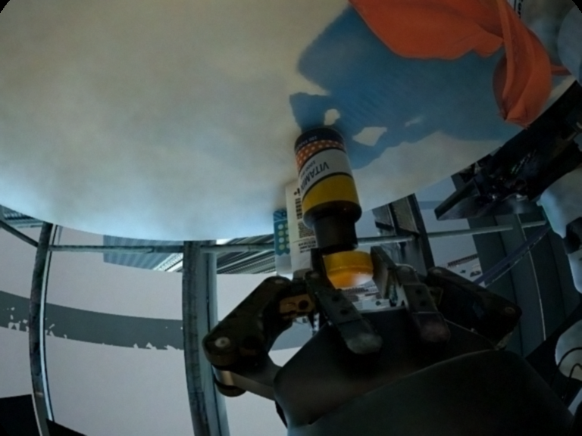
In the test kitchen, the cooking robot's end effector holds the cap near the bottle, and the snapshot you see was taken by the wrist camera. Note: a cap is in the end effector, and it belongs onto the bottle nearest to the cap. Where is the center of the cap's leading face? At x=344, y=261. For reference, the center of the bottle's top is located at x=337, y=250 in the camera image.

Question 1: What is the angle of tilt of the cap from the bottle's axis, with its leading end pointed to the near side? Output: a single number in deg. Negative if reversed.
-7
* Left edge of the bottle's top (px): x=317, y=253
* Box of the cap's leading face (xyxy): [316, 250, 371, 270]
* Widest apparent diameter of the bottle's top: 42 px
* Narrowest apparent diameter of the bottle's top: 11 px
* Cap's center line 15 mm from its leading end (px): x=346, y=281
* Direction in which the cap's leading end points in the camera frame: [-0.04, -0.86, 0.50]
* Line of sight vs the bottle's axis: 75 degrees
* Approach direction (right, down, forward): [-0.08, -0.91, 0.40]
